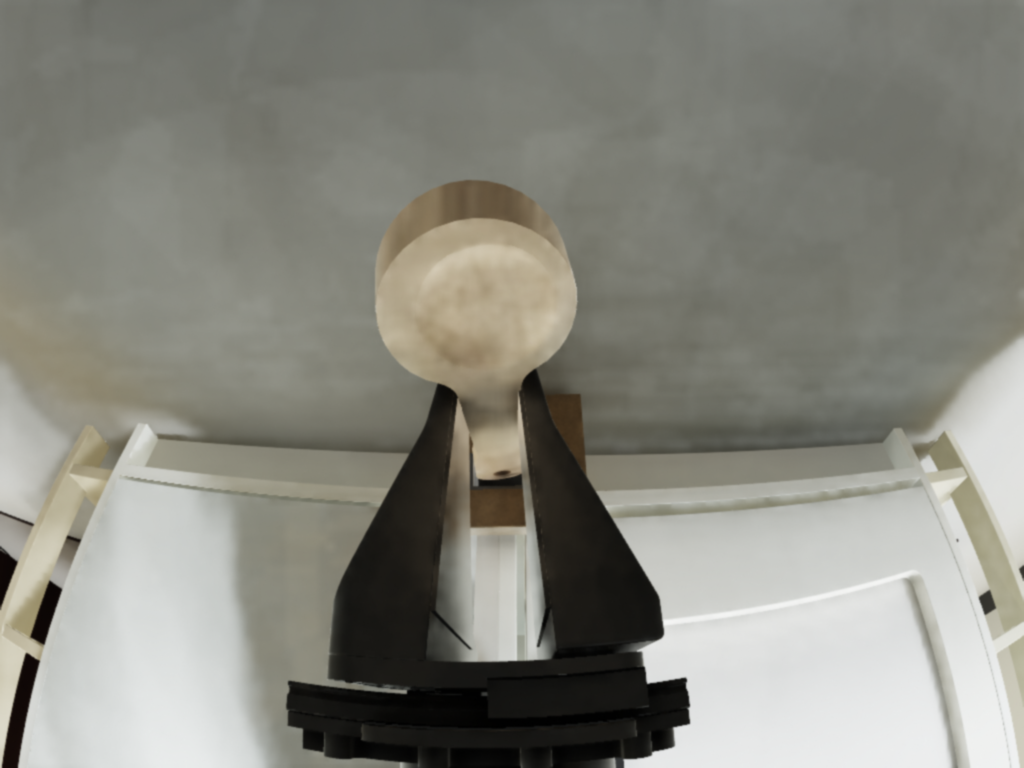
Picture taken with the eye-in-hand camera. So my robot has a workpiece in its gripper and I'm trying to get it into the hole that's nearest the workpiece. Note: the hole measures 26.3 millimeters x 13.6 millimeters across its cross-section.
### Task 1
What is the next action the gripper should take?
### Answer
Turn the workpiece 8° clockwise, as seen from its back end. Then guide it straight in.
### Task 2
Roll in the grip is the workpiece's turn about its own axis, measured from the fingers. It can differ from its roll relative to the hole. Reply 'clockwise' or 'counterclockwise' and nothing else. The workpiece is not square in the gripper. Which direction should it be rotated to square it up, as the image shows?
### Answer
clockwise
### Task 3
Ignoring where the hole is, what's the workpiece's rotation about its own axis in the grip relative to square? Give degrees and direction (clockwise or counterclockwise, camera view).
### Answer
7° counterclockwise
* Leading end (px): [501, 469]
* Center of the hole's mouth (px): [503, 470]
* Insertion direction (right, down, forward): [0.01, 0.40, 0.92]
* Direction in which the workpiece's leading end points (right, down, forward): [0.02, 0.41, 0.91]
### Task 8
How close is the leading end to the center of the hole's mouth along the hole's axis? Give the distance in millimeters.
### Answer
Hard to tell from nearly end-on: roughly 0 to 11 mm. A side view would help.
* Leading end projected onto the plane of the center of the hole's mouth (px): [501, 472]
